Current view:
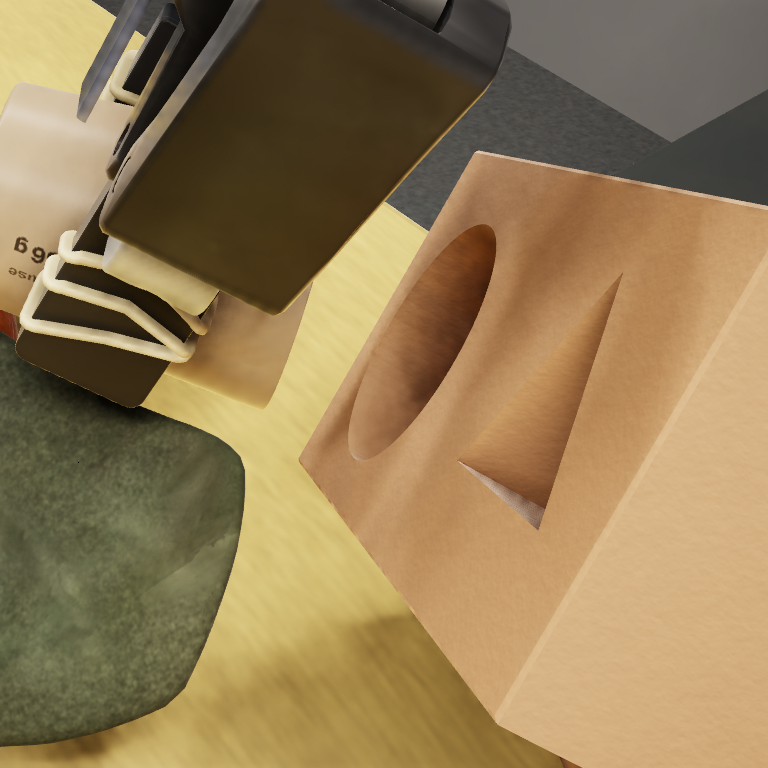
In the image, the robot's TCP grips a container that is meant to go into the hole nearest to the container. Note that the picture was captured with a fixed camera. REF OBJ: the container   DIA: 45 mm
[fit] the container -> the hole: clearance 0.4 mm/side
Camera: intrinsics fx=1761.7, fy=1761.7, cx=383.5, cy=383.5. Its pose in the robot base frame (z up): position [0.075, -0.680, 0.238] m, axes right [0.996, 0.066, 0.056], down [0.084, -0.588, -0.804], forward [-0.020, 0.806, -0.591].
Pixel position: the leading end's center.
(300, 282)

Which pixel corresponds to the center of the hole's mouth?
(419, 341)

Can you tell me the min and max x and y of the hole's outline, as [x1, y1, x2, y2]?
[348, 224, 496, 460]

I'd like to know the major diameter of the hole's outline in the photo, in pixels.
268 px

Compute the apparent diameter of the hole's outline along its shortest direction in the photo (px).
75 px

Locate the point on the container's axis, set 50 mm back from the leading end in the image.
(10, 194)

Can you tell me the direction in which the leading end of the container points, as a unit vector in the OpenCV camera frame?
[0.95, 0.28, 0.15]

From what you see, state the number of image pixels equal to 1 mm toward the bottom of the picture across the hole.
5.8

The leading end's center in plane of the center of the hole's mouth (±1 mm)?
no

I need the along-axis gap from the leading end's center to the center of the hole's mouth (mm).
22.8 mm

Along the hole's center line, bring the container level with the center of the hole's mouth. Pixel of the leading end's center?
(413, 346)

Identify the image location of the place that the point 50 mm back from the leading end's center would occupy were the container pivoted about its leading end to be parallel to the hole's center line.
(35, 131)

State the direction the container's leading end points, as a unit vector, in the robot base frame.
[0.97, 0.01, -0.26]

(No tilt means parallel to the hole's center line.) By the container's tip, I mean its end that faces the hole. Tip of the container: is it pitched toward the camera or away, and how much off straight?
Toward, 7°

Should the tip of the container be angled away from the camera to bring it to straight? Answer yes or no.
yes

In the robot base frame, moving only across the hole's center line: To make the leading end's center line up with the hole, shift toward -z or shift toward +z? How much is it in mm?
+z, 1.6 mm

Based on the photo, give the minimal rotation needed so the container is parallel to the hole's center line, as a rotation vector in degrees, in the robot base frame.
[0, 14, -1]

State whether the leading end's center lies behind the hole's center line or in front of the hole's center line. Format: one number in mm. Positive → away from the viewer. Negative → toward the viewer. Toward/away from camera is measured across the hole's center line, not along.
1.4

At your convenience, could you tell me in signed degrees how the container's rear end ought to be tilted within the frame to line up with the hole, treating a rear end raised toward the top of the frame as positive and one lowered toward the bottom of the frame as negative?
+13°

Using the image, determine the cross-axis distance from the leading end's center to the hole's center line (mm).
2.0 mm
